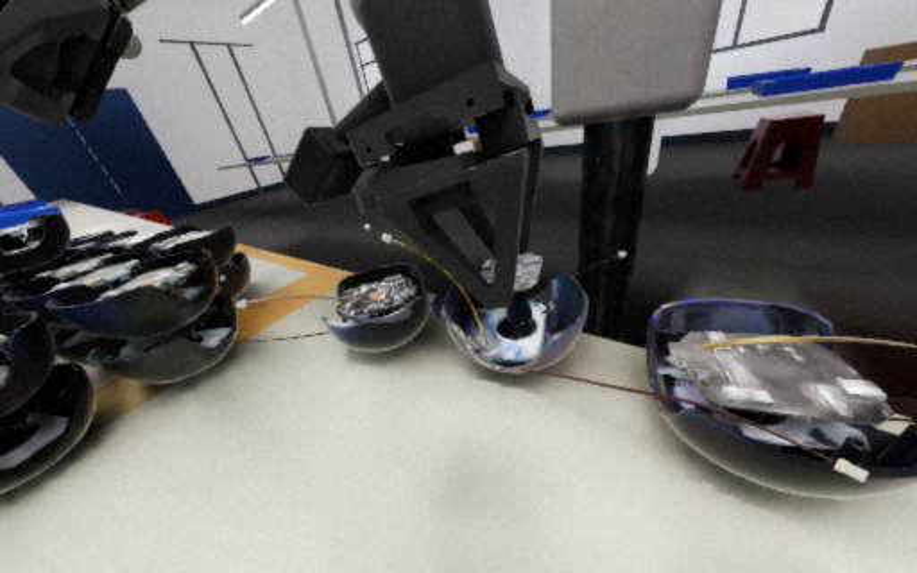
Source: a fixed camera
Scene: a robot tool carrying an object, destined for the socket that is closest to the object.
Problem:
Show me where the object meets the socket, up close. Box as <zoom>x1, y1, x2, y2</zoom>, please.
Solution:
<zoom>460, 220, 640, 400</zoom>
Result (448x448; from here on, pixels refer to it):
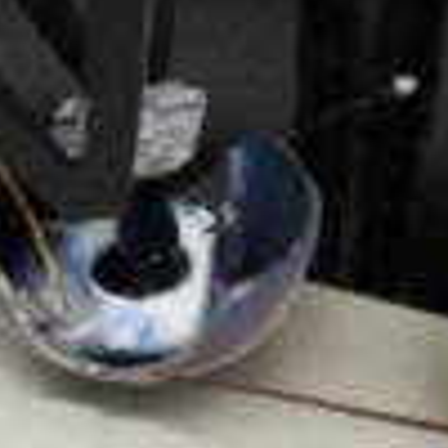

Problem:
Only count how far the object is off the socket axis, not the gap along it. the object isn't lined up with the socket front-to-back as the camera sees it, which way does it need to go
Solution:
forward, toward the camera

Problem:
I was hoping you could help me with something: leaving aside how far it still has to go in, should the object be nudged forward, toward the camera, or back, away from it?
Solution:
forward
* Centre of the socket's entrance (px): [135, 267]
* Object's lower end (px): [150, 242]
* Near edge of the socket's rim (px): [137, 298]
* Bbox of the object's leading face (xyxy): [119, 225, 181, 260]
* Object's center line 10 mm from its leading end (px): [141, 209]
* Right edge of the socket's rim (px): [183, 265]
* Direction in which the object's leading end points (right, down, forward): [0.29, 0.87, 0.39]
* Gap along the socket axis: 5 mm
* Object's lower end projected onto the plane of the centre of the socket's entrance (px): [151, 258]
